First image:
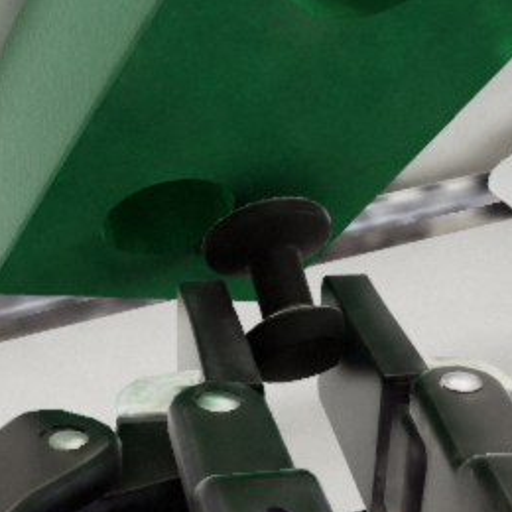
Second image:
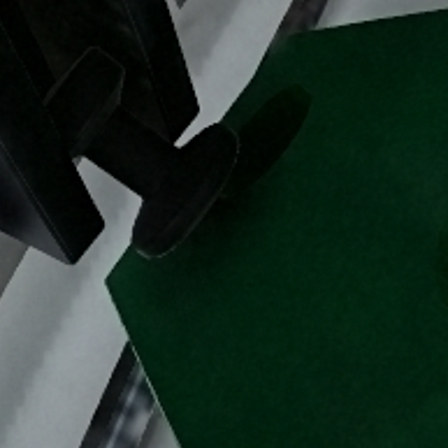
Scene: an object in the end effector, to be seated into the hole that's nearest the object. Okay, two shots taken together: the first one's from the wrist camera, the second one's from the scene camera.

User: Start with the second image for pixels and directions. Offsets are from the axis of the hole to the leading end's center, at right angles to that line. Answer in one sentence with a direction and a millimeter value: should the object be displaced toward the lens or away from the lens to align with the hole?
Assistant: It should be displaced 6.8 mm away from the lens.
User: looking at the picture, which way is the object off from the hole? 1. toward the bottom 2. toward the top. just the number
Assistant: 1
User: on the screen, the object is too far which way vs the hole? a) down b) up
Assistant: a
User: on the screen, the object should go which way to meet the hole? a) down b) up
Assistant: b
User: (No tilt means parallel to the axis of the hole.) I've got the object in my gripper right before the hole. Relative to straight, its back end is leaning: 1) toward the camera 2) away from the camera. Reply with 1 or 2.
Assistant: 2
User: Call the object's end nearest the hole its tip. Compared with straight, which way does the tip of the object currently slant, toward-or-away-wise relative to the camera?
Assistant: Toward the camera
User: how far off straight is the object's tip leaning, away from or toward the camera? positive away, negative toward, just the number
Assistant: -2.2°
